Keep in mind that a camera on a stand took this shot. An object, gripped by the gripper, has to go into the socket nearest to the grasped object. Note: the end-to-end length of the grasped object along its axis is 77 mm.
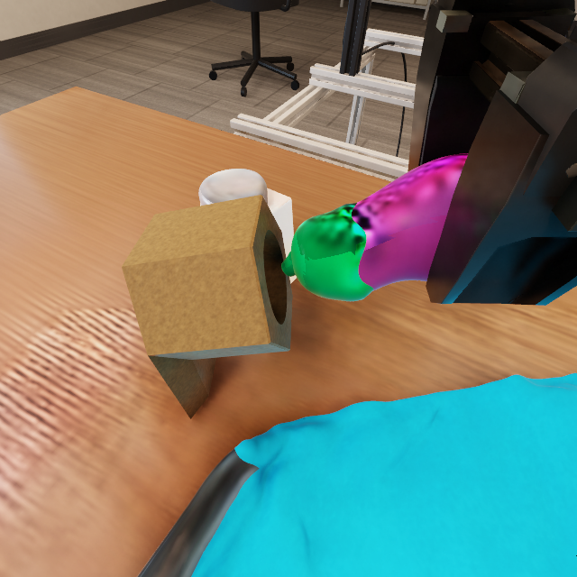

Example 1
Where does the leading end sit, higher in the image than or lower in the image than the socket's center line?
Higher
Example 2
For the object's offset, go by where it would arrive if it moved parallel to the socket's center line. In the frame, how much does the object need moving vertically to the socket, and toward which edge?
2.3 mm, toward the bottom edge
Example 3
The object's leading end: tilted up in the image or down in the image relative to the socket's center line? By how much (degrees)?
Down, 4°
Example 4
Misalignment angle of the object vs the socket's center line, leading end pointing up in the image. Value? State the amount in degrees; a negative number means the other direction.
-4
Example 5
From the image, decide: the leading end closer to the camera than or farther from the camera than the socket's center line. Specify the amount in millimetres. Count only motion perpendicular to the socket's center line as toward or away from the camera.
Closer, 0.3 mm
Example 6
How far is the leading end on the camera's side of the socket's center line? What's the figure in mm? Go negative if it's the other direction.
+0.3
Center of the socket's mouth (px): (277, 277)
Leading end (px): (282, 268)
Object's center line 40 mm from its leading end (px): (419, 239)
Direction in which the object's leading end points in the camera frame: [-0.96, 0.20, 0.19]
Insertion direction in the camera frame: [-0.98, 0.12, 0.18]
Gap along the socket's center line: 1.9 mm
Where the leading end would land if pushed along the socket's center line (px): (276, 269)
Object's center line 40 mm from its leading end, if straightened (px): (421, 249)
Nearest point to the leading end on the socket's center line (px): (283, 276)
